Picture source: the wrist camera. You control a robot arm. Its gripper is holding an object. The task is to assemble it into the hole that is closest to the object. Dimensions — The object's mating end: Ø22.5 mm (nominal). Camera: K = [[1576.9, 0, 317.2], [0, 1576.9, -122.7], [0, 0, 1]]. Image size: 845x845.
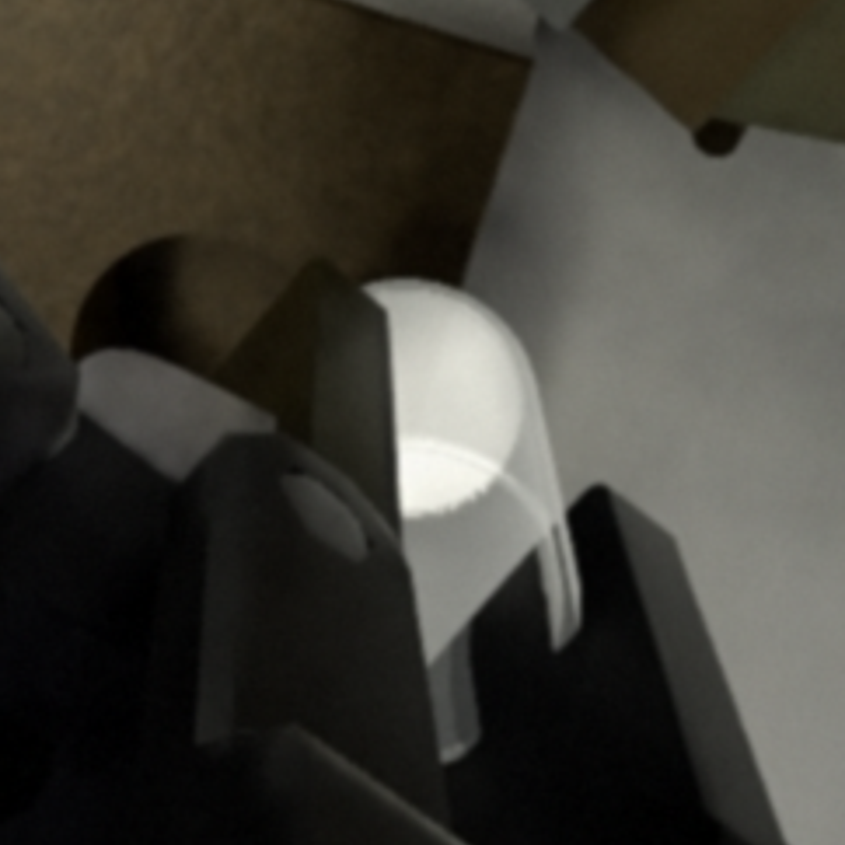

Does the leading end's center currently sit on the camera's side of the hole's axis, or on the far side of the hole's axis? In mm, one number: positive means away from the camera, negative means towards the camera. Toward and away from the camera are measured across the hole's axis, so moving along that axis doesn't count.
-7.5
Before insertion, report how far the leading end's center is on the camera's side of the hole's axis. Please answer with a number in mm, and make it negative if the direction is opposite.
7.5
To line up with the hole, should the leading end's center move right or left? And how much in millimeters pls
left, 18.1 mm
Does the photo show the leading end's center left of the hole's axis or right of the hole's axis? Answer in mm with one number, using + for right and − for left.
18.1
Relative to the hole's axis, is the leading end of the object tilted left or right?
left
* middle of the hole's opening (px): [204, 366]
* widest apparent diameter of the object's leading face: 259 px
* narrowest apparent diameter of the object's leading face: 246 px
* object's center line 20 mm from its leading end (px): [406, 518]
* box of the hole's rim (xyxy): [70, 233, 340, 498]
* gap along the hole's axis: 10.2 mm
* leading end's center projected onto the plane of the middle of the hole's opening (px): [413, 353]
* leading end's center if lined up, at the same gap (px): [182, 413]
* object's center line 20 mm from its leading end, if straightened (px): [391, 515]
